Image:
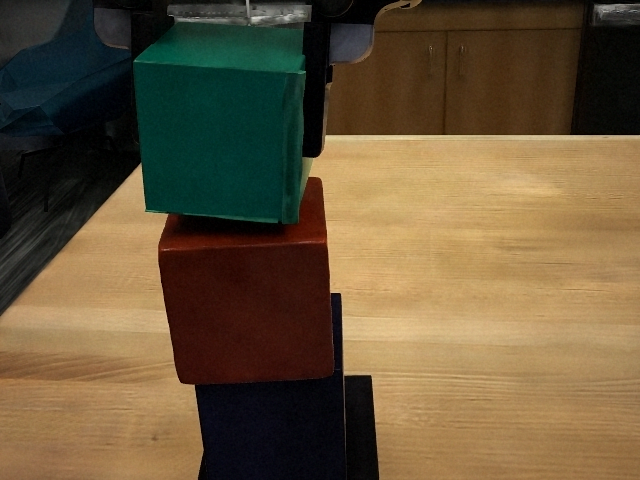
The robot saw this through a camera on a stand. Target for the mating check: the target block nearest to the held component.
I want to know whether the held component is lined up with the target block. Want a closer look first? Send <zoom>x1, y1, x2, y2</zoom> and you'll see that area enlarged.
<zoom>100, 10, 400, 310</zoom>
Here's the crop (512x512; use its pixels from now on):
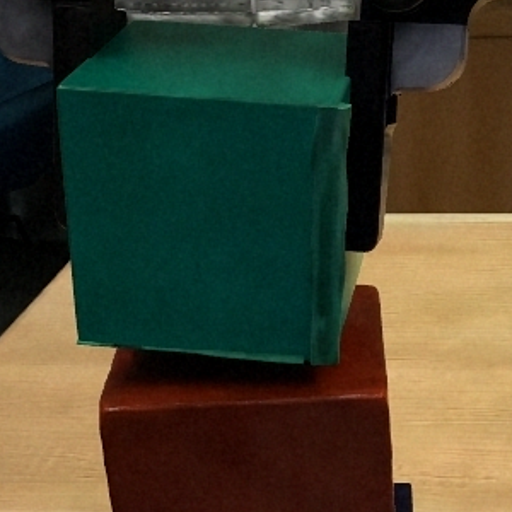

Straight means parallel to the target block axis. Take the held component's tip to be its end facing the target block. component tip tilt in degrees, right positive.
-3.7

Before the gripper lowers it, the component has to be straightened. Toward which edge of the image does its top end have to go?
Left

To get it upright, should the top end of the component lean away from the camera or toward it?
away

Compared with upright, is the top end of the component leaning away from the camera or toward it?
toward

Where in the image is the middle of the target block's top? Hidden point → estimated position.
[249, 338]

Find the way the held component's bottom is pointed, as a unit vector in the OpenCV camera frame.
[-0.03, 0.87, 0.50]

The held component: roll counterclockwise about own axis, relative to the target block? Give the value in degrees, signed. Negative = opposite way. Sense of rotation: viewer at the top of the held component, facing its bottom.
-7.7

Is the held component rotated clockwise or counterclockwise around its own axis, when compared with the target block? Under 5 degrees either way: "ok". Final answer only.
clockwise

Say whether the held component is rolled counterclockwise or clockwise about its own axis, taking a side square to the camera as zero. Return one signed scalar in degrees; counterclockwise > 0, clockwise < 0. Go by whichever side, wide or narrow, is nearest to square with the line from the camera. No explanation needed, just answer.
-12.2

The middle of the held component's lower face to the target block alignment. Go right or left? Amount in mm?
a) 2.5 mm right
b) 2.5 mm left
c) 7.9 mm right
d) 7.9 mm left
a

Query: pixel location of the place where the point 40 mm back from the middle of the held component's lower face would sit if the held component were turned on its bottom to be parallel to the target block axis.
[210, 83]

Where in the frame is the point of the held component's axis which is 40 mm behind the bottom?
[226, 87]

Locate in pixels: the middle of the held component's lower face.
[231, 300]

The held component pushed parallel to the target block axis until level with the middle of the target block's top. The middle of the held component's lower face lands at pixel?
[235, 338]
